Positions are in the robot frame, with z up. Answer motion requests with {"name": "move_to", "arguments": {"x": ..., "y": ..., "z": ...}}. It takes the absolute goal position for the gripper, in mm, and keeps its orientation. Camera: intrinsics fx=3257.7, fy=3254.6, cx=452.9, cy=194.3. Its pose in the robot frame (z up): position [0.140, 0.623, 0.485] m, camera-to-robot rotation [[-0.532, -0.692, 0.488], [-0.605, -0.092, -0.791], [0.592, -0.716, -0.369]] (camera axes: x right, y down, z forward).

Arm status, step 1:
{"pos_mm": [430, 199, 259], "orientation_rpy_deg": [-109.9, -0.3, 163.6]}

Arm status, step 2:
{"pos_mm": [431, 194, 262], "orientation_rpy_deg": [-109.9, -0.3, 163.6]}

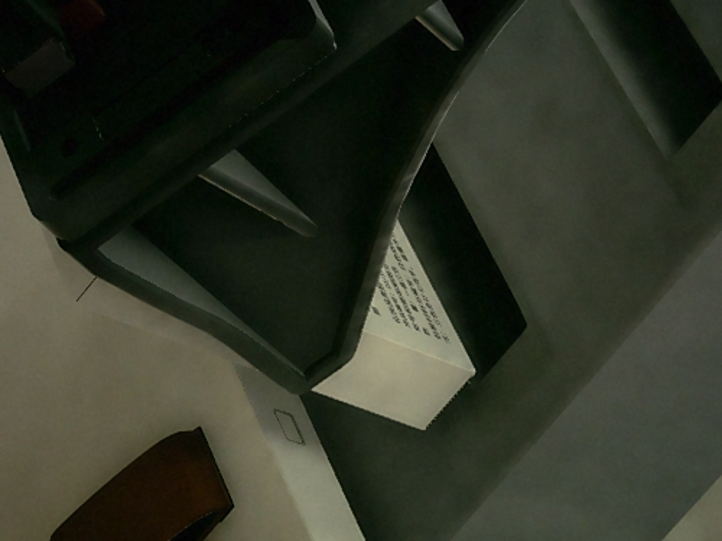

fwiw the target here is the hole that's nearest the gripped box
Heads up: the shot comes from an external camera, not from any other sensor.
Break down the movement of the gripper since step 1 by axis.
[1, -5, 3]
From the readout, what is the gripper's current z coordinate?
262
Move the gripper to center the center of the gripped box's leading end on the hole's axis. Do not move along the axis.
{"name": "move_to", "arguments": {"x": 433, "y": 193, "z": 273}}
